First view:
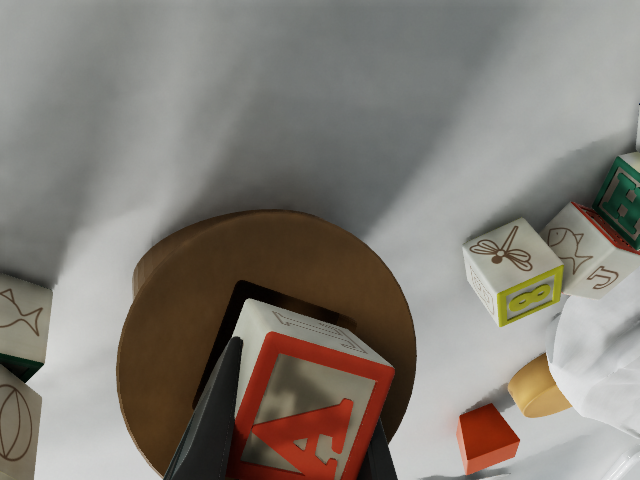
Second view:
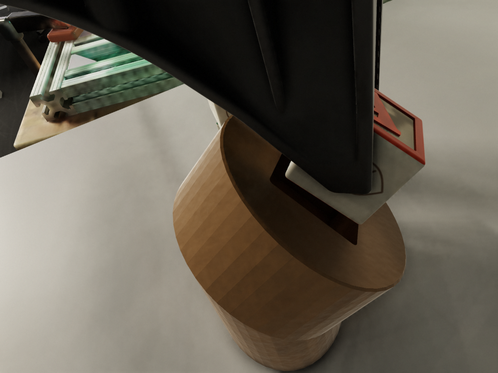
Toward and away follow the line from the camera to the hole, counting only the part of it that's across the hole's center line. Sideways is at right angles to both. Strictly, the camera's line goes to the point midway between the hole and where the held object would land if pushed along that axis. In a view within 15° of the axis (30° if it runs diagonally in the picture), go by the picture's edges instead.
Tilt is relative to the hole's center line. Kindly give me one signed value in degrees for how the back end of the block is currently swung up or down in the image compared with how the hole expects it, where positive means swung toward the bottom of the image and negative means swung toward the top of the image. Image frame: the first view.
+6°

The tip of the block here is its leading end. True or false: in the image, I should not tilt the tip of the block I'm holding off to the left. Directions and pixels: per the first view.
True

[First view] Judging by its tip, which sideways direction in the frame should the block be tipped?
Right
